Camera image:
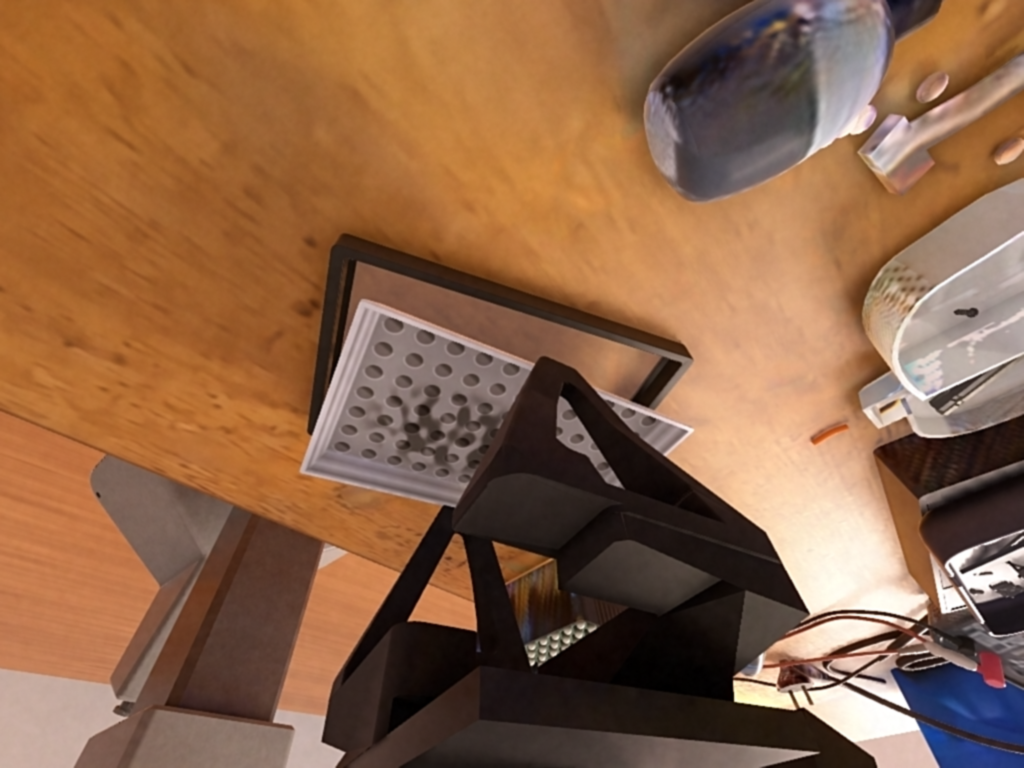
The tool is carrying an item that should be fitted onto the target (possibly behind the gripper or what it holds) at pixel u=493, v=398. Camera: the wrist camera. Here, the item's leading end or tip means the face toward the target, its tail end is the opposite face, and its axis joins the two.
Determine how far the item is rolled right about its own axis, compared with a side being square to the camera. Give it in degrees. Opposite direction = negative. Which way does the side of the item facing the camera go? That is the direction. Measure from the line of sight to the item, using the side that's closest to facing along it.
30
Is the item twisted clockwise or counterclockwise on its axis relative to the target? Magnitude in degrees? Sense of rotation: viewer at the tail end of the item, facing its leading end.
7 degrees clockwise
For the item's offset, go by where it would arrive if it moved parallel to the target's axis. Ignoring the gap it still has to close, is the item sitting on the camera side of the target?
No
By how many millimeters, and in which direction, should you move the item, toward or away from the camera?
7 mm toward the camera
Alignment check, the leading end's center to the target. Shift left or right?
Left
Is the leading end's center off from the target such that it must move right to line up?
No
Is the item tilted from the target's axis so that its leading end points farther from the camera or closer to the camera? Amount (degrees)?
0 degrees
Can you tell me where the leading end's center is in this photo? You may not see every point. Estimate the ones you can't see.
(496, 431)
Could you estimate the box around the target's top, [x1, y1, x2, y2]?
[305, 241, 698, 491]
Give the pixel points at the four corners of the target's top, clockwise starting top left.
(330, 241), (698, 359), (589, 491), (305, 435)
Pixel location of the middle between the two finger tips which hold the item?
(503, 441)
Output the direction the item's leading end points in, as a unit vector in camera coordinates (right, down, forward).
[-0.08, -0.65, 0.76]
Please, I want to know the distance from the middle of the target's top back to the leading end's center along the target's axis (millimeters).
12
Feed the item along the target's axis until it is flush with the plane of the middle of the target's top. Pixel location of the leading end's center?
(495, 410)
